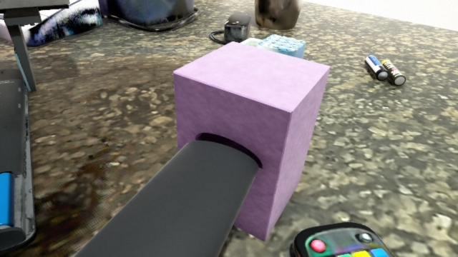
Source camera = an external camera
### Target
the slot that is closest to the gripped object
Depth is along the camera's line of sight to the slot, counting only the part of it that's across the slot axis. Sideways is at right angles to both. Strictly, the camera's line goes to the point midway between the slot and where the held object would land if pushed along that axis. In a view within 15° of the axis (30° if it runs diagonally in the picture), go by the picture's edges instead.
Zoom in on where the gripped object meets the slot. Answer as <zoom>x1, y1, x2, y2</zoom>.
<zoom>90, 47, 300, 257</zoom>
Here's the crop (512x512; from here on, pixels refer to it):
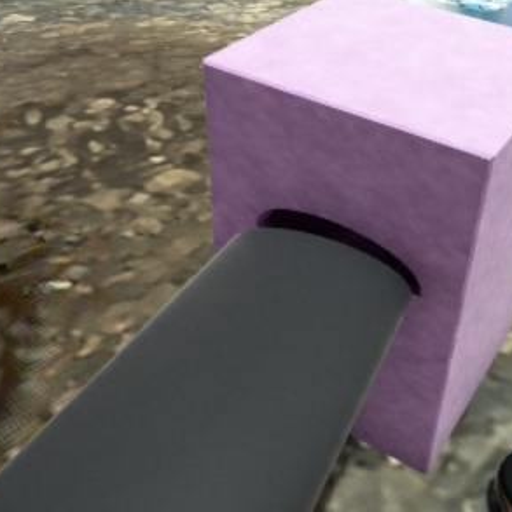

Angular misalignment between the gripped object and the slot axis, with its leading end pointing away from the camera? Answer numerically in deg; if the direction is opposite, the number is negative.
12
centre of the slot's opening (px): x=335, y=241
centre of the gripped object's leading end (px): x=320, y=254
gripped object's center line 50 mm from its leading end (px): x=189, y=427
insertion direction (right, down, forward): [0.52, -0.47, 0.72]
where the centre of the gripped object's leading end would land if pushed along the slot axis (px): x=335, y=239
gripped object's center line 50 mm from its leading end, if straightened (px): x=137, y=434
